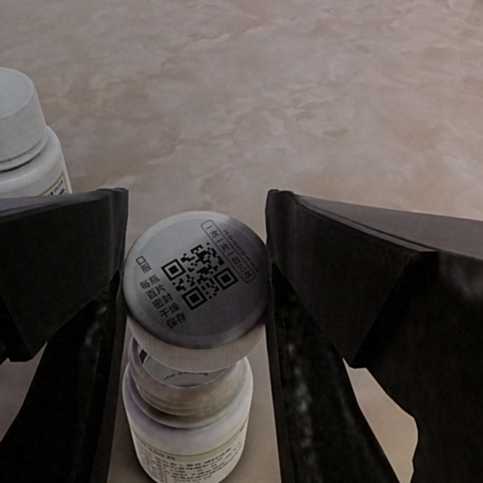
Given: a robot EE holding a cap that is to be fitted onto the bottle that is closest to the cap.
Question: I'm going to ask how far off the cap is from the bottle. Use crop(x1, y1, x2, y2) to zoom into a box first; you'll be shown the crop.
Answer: crop(70, 200, 330, 460)
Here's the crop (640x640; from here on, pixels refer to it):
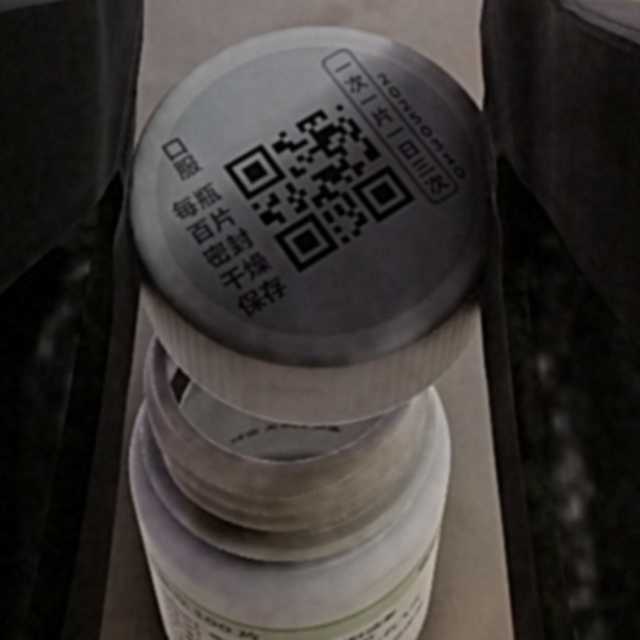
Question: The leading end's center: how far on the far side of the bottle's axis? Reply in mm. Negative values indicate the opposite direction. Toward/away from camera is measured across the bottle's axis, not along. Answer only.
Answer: 0
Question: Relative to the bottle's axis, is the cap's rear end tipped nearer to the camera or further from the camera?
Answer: Nearer
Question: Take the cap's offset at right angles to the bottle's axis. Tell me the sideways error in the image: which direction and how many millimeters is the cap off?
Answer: Right, 3 mm
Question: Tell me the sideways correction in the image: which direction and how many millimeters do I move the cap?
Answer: Left, 3 mm
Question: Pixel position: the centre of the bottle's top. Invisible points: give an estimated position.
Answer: (288, 350)
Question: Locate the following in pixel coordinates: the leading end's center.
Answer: (319, 250)
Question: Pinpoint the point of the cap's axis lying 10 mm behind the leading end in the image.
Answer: (319, 190)
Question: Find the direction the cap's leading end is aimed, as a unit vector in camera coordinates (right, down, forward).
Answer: [-0.07, 0.50, 0.86]
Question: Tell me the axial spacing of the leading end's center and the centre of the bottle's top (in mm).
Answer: 14 mm
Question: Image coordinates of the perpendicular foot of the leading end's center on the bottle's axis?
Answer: (284, 253)
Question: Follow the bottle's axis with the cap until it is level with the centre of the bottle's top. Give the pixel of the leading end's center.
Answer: (319, 347)
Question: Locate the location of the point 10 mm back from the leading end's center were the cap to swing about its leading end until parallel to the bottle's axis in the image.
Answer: (318, 164)
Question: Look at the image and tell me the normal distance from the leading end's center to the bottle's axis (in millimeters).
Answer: 3 mm
